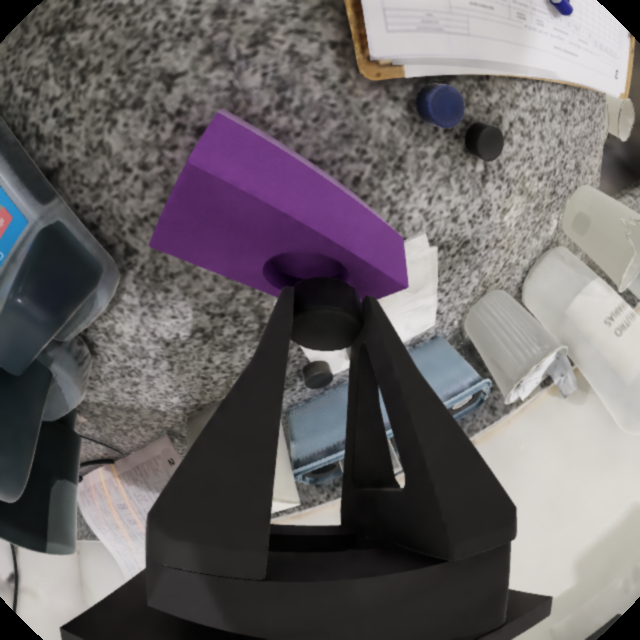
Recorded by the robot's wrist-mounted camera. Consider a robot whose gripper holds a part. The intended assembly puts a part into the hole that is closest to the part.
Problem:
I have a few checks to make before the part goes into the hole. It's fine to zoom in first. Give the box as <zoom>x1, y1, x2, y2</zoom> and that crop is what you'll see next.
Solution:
<zoom>210, 160, 430, 380</zoom>
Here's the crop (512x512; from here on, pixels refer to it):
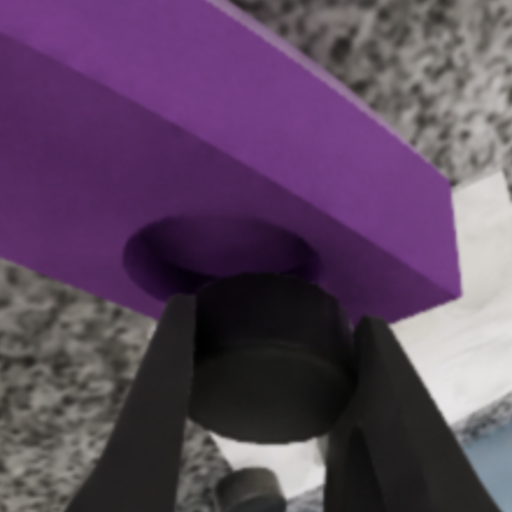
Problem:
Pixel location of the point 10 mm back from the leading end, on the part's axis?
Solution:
(264, 384)
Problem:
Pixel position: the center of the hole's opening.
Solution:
(223, 271)
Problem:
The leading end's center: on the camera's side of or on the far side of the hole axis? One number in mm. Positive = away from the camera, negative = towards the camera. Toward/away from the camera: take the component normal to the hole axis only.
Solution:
2.5
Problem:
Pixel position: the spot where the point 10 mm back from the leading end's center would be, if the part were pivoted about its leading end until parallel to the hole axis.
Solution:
(260, 391)
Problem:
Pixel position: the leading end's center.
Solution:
(264, 329)
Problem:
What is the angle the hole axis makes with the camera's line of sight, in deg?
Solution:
59°
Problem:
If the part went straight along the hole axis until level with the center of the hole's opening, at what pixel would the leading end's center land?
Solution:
(267, 282)
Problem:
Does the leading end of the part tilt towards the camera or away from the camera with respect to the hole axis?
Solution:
Away
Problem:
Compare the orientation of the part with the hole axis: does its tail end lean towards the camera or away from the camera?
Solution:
Towards
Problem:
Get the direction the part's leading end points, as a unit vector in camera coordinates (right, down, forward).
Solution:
[0.01, -0.81, 0.58]
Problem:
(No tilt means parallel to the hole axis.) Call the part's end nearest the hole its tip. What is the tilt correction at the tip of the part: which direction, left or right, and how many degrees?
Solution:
Right, 2°
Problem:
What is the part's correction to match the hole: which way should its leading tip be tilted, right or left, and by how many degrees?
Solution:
Right, 2 degrees
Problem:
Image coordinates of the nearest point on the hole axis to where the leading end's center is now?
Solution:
(219, 319)
